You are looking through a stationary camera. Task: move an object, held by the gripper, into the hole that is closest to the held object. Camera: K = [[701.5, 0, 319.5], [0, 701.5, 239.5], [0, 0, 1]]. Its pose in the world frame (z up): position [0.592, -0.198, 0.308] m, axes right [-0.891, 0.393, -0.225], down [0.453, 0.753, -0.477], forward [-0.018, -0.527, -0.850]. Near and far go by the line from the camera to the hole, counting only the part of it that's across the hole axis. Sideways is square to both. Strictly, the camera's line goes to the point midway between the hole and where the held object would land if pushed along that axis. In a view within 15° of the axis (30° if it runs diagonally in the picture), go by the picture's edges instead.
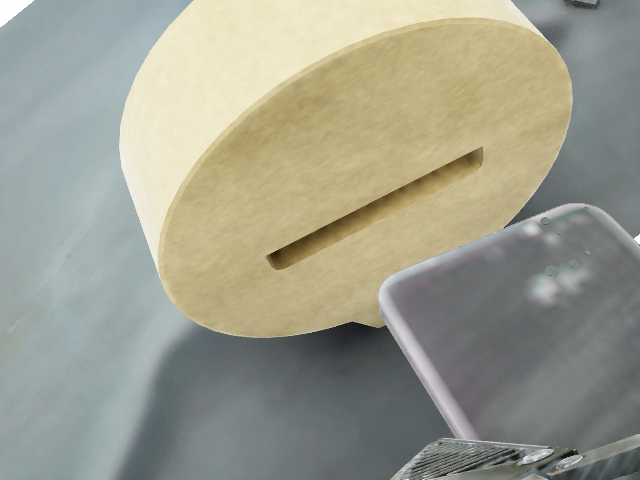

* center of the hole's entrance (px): (377, 210)
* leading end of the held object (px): (480, 244)
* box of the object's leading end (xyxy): [383, 199, 574, 287]
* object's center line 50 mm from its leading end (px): (581, 370)
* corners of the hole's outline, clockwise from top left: (264, 256), (482, 145), (483, 167), (275, 273)
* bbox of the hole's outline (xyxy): [264, 145, 483, 273]
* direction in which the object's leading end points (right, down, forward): [-0.39, -0.66, 0.64]
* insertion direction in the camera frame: [-0.39, -0.75, 0.53]
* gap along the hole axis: 35.2 mm
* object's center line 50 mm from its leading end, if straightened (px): (574, 383)
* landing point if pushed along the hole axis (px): (426, 165)
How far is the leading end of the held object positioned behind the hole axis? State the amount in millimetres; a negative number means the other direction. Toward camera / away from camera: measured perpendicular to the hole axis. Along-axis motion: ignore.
-7.3
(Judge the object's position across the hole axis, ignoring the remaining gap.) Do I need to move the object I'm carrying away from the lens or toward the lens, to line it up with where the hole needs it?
I need to move it away from the lens.
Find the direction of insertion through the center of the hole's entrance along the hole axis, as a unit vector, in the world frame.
[0.00, -1.00, 0.00]
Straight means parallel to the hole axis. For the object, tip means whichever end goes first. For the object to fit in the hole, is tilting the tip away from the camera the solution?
No
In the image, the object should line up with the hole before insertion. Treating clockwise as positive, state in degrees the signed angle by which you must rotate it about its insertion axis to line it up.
-12°
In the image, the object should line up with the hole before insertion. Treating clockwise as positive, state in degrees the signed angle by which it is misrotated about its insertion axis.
+12°
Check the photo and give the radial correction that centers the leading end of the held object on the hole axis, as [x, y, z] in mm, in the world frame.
[20.8, 0.0, -11.2]
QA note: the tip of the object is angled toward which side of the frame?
Left
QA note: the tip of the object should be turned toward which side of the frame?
Right
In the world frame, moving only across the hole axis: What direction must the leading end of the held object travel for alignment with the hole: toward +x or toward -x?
+x
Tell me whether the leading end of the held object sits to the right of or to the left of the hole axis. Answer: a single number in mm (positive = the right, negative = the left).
22.5
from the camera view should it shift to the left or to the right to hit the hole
to the left
